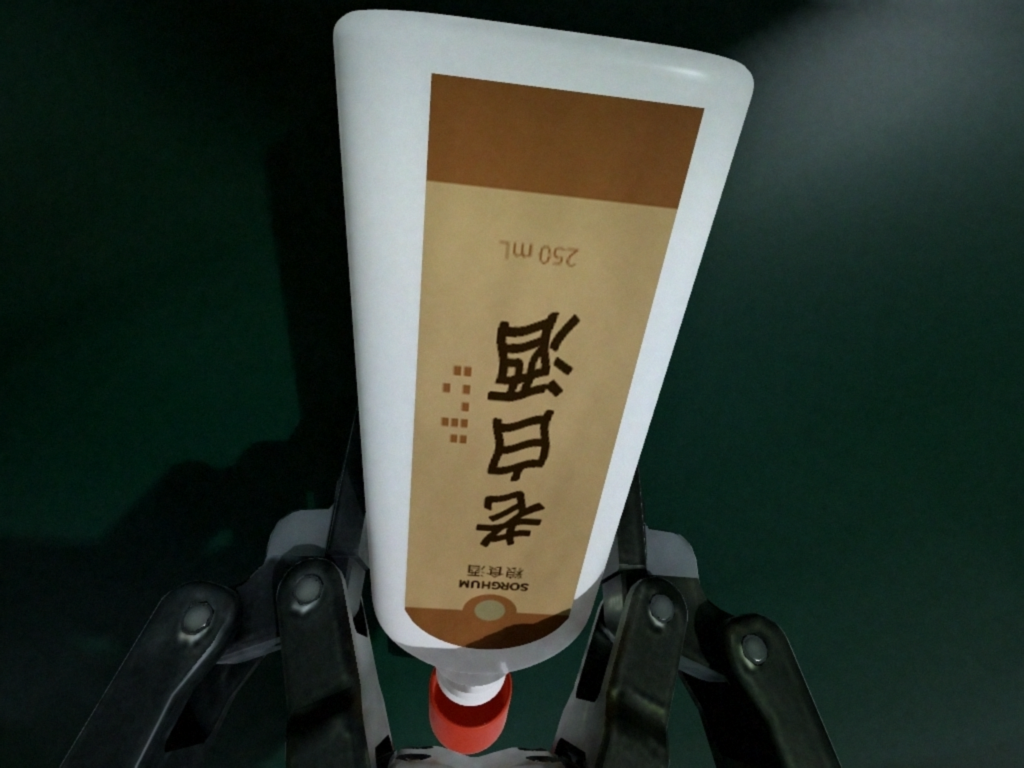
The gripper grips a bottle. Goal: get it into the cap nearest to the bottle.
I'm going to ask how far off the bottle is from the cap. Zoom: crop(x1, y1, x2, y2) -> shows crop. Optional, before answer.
crop(320, 418, 670, 768)
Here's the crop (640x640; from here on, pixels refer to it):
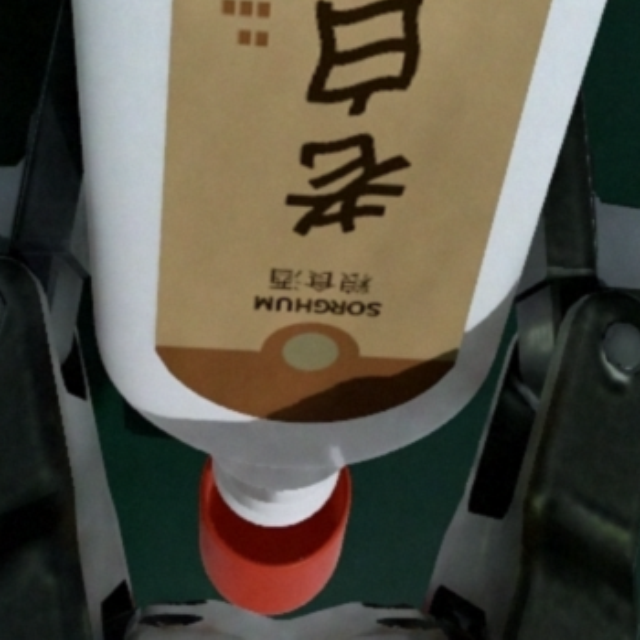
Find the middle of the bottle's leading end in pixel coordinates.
(276, 462)
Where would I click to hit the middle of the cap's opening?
(276, 484)
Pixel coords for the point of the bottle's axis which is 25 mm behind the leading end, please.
(285, 385)
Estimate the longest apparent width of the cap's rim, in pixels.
146
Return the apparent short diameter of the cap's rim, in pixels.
137
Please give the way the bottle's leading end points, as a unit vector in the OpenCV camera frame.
[-0.11, 0.86, 0.50]
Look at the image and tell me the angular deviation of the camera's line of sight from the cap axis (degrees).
28.5
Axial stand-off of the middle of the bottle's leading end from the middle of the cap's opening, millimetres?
3.2 mm
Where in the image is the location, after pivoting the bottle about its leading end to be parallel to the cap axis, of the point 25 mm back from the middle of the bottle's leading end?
(285, 380)
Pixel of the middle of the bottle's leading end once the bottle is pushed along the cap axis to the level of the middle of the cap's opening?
(275, 471)
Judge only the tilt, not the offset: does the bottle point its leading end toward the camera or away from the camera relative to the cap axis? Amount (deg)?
1.7 deg away
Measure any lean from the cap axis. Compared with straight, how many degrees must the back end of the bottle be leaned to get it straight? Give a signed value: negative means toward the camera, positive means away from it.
+1.7°
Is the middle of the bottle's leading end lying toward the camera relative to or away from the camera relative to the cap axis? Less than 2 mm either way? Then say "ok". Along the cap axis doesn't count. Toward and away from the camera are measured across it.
away
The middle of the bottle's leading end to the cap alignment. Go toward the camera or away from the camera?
toward
